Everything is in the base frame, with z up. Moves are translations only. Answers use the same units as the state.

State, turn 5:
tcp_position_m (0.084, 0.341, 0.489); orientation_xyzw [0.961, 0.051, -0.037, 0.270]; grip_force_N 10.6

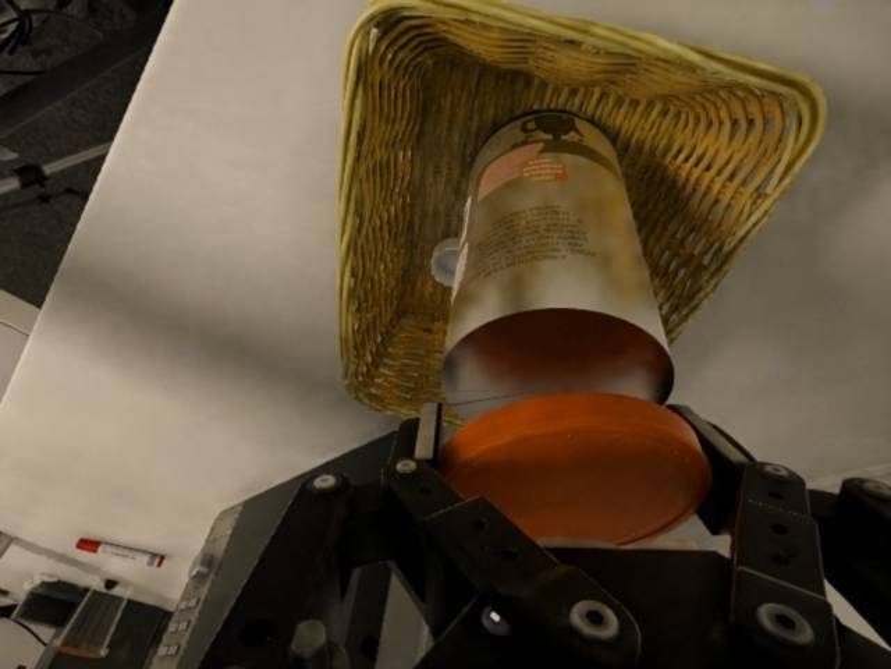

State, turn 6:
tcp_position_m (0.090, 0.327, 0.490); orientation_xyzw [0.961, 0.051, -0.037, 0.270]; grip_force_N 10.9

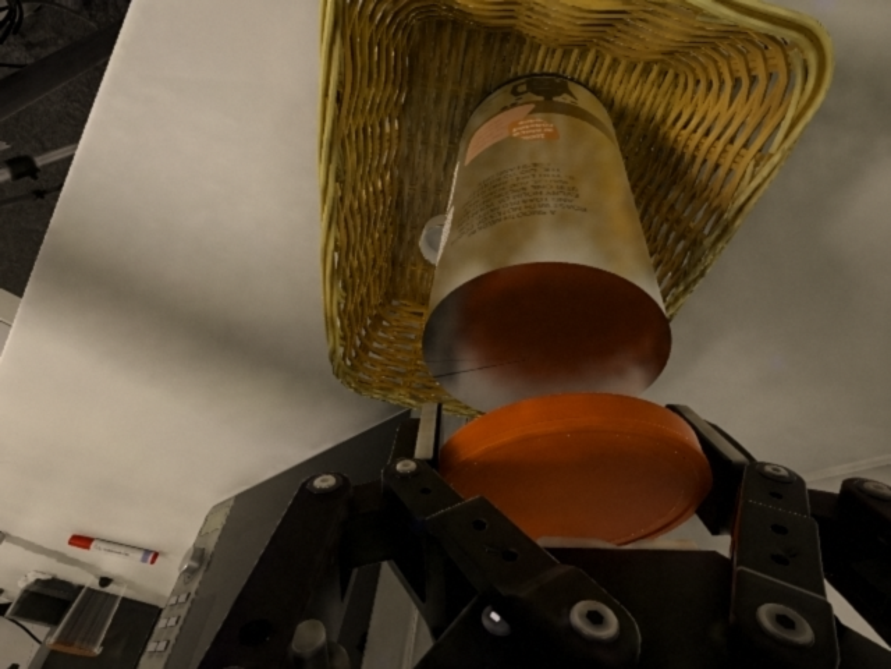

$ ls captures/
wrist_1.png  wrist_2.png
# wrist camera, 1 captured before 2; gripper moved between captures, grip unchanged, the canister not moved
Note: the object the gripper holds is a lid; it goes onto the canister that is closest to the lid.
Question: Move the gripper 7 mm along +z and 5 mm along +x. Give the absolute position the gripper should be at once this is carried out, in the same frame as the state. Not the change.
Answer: (0.095, 0.327, 0.497)

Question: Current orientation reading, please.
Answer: [0.961, 0.051, -0.037, 0.270]
